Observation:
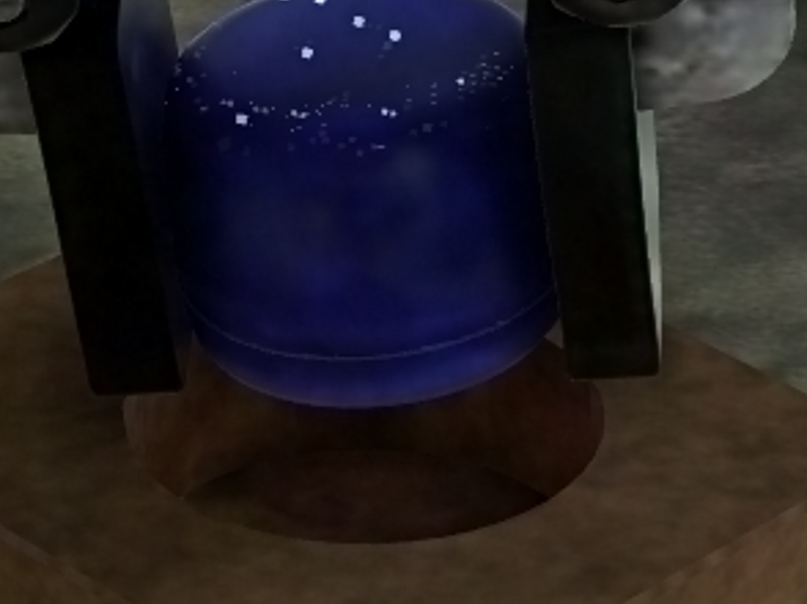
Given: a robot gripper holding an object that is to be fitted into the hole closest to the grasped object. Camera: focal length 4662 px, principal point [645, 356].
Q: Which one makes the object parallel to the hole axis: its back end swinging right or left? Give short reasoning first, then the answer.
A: Lower end at [381, 315]
20 mm back along its center line: [358, 84]
If it were straight, that would be at [383, 83]
The difference has a component of 25.6 px left
At about 13.43 px/mm, that's 25.6 / 13.43 = 1.9 mm
Its back end leans asin(1.9 / 20) = 5° that way, so its lower end points right
=> right
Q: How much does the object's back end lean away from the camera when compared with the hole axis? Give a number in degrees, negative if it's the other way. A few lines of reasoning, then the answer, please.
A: Lower end at [381, 315]
20 mm back along its center line: [358, 84]
If it were straight, that would be at [383, 83]
The difference has a component of 1.1 px towards the camera
At about 6.15 px/mm, that's 1.1 / 6.15 = 0.2 mm
Its back end leans asin(0.2 / 20) = 1° that way, so its lower end points away from the camera
=> -1
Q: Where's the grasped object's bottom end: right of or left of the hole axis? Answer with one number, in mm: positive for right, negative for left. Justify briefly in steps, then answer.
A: Lower end at [381, 315], hole at [363, 413]
Gap along the axis ≈ 4.8 mm
Pushed straight in, it lands at [381, 368]
Its miss has a component of 17.1 px right
Scale that way ≈ 13.06 px/mm
Offset = 17.1 / 13.06 = 1.3 mm
=> 1.3
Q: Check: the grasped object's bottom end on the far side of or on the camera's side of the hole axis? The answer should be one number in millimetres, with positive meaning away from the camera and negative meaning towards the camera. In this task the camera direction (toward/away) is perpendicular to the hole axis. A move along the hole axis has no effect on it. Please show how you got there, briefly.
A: Lower end at [381, 315], hole at [363, 413]
Gap along the axis ≈ 4.8 mm
Pushed straight in, it lands at [381, 368]
Its miss has a component of 44.6 px away from the camera
Scale that way ≈ 6.72 px/mm
Offset = 44.6 / 6.72 = 6.6 mm
=> 6.6
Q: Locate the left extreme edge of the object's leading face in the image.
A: [193, 329]
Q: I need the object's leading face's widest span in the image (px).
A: 376 px
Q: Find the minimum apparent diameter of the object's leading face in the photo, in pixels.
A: 190 px
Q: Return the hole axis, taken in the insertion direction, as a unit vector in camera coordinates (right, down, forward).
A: [-0.04, 0.86, 0.51]
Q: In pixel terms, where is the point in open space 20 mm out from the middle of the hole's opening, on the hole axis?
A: [365, 181]
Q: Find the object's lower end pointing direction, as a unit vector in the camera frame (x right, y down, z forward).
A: [0.06, 0.85, 0.52]
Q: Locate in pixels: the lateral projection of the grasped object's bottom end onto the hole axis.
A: [364, 358]
